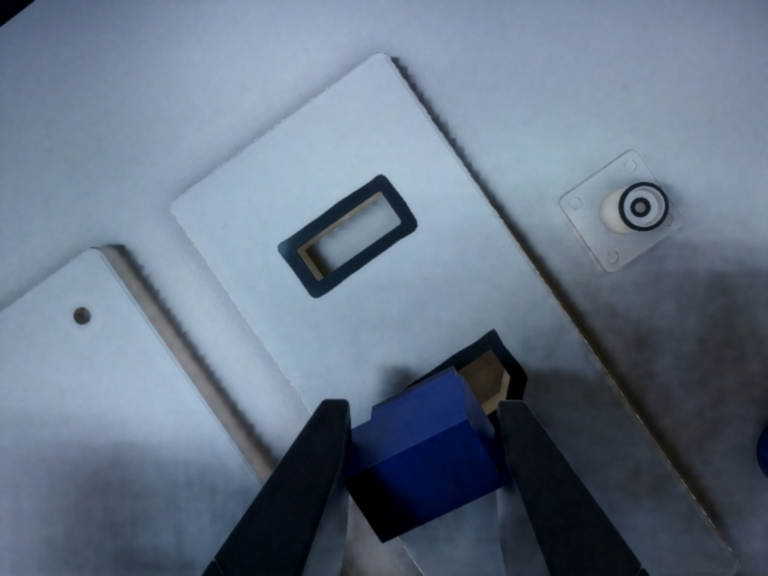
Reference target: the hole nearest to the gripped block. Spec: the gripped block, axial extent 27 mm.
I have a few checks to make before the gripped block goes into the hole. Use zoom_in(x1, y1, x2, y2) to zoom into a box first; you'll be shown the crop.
zoom_in(260, 280, 520, 540)
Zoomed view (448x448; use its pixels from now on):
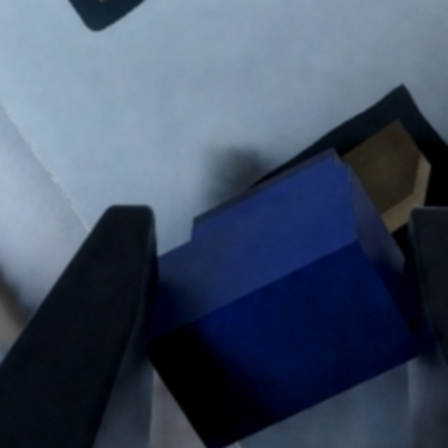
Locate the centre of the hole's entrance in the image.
(353, 204)
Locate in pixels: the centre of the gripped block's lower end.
(280, 213)
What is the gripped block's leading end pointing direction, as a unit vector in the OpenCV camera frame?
[0.05, -0.28, 0.96]
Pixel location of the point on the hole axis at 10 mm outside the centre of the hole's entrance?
(357, 224)
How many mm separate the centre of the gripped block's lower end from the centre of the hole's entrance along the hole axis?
Unclear when looking along the axis: about 0 to 13 mm. A look from the side would help.
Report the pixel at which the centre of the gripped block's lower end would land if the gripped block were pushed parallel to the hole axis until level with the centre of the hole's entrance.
(281, 205)
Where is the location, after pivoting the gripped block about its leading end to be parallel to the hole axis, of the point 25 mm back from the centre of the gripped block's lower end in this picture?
(277, 273)
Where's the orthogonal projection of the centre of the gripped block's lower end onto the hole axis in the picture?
(354, 213)
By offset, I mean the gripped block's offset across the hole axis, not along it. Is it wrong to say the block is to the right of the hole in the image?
Yes
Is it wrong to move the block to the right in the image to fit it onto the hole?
No
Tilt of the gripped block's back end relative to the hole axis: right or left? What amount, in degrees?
Right, 1°
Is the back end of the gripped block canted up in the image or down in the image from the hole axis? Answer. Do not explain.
Down
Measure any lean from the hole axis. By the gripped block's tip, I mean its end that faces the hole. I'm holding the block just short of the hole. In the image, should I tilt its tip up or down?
Down
